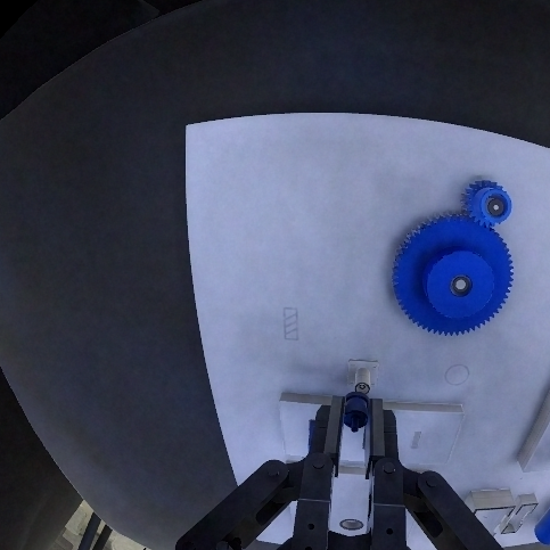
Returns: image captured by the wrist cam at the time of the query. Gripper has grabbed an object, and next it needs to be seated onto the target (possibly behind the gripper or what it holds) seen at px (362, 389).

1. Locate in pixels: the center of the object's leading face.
[356, 400]
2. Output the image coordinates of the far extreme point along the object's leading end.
[356, 410]
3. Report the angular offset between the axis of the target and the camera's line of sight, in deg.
36
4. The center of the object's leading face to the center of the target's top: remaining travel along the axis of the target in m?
0.002 m
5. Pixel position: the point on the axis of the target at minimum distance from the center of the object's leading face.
[362, 391]
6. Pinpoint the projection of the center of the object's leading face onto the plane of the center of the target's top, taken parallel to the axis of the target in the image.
[356, 398]
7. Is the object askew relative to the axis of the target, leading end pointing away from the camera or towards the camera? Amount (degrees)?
3° towards
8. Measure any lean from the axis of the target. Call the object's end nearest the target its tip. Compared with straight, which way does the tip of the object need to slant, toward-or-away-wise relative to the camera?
Away from the camera
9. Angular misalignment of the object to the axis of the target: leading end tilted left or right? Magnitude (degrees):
0°
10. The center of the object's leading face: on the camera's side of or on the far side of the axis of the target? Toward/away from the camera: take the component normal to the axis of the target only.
far side
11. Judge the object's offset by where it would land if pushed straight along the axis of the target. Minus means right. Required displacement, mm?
-3 mm
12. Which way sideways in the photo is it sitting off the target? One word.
left
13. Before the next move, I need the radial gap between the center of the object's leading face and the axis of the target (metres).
0.007
